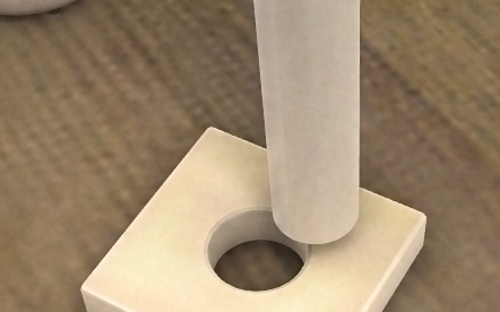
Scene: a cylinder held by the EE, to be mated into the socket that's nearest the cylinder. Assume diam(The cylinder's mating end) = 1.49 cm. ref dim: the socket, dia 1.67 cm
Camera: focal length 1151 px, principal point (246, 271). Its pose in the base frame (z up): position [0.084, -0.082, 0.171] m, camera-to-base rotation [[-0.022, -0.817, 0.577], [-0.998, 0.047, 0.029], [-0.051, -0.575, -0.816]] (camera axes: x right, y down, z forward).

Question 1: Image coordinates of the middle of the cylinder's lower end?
(315, 211)

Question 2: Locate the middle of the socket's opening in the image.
(257, 248)

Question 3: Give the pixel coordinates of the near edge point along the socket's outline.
(258, 290)

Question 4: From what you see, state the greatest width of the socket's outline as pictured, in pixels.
100 px

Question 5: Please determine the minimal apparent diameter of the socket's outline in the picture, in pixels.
79 px

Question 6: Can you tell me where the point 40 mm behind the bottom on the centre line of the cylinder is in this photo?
(312, 35)

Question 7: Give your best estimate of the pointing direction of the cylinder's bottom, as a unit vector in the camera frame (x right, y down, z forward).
[0.06, 0.59, 0.80]

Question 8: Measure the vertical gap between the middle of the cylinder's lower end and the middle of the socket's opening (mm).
4.4 mm

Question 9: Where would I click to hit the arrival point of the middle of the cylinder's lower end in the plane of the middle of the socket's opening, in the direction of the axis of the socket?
(315, 226)

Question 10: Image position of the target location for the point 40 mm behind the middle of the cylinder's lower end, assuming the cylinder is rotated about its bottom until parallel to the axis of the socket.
(315, 39)

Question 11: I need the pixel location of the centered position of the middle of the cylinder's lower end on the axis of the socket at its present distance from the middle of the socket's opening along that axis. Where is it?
(256, 233)

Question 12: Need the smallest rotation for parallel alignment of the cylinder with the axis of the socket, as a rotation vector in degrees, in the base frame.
[0, -1, 0]

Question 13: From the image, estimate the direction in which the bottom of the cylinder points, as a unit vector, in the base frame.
[-0.02, -0.01, -1.00]

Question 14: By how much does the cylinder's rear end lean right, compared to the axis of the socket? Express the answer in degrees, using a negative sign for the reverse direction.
0

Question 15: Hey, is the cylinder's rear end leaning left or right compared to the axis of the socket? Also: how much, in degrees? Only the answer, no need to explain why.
0 deg

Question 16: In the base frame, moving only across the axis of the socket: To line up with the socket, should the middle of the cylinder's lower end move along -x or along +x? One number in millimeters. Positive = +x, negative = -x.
-4.1

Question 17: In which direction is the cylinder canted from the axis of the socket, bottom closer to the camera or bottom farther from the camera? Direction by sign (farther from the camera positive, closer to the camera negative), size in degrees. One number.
-1

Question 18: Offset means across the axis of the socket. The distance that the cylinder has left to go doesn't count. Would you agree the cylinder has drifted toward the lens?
No

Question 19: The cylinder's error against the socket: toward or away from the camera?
Away
